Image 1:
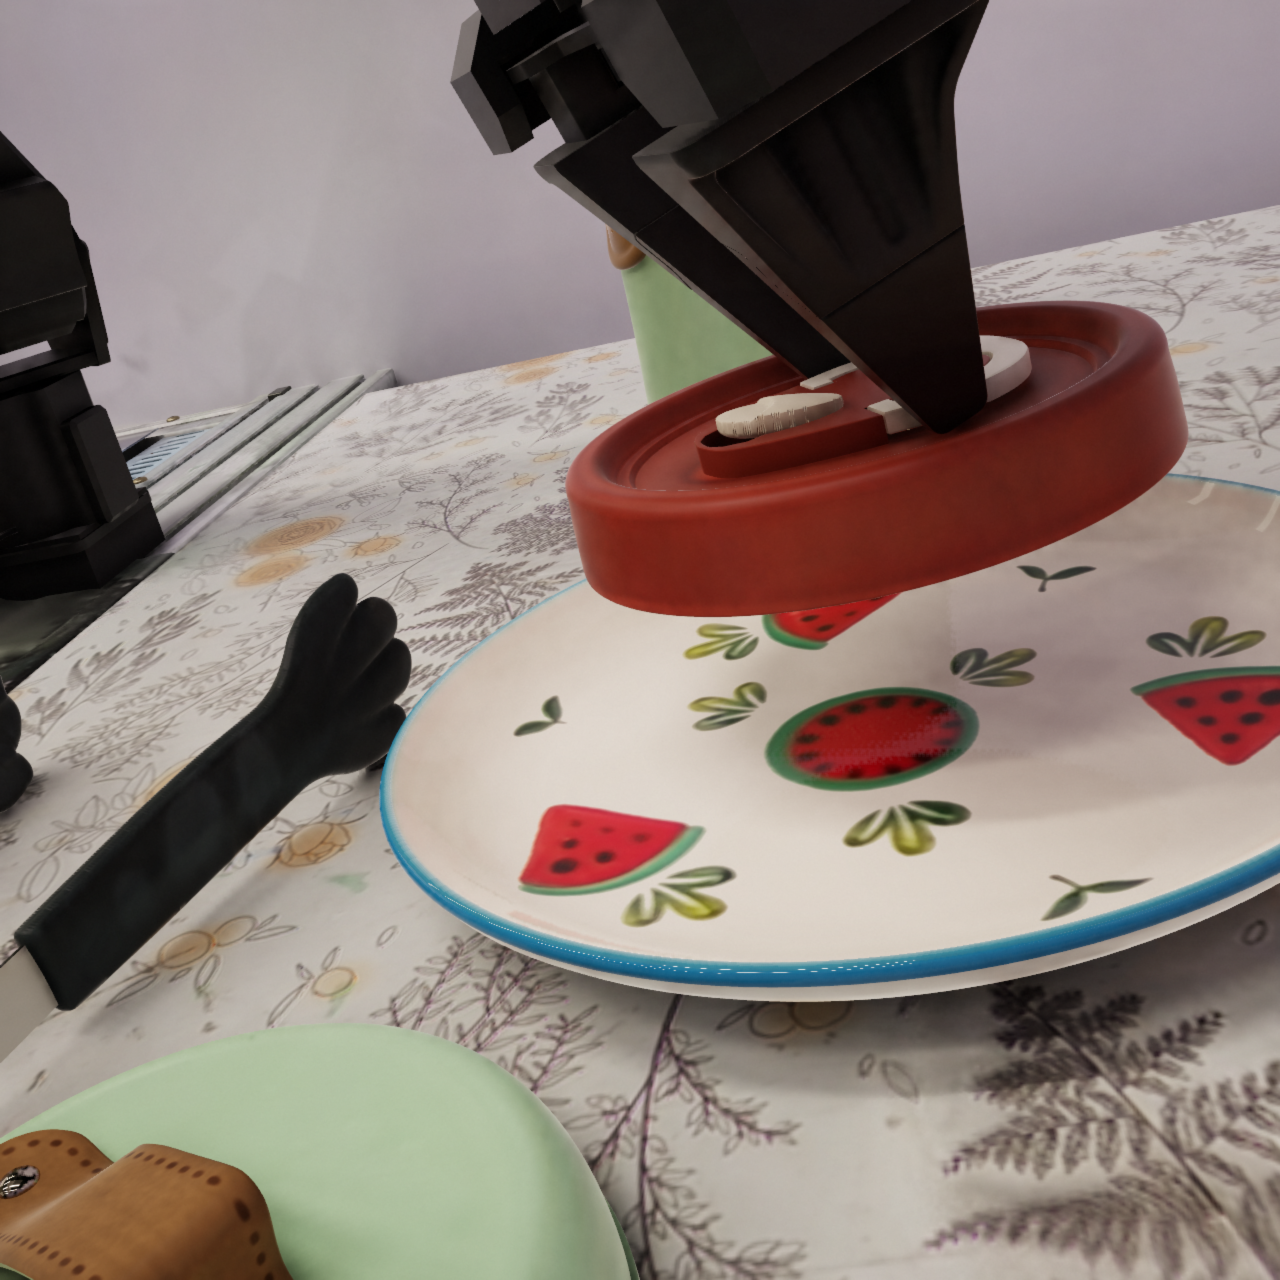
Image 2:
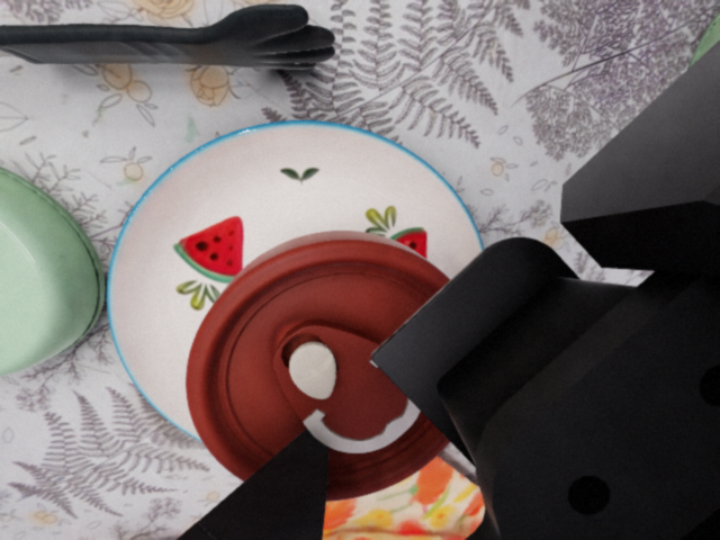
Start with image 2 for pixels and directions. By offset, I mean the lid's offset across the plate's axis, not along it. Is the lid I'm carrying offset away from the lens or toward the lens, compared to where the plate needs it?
It's offset away from the lens.
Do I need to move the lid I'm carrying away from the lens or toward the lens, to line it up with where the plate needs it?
I need to move it toward the lens.
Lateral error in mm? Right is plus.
9.4 mm
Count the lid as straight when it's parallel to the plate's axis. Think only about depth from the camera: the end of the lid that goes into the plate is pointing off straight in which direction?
Away from the camera
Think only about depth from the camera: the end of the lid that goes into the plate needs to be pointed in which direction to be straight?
Toward the camera
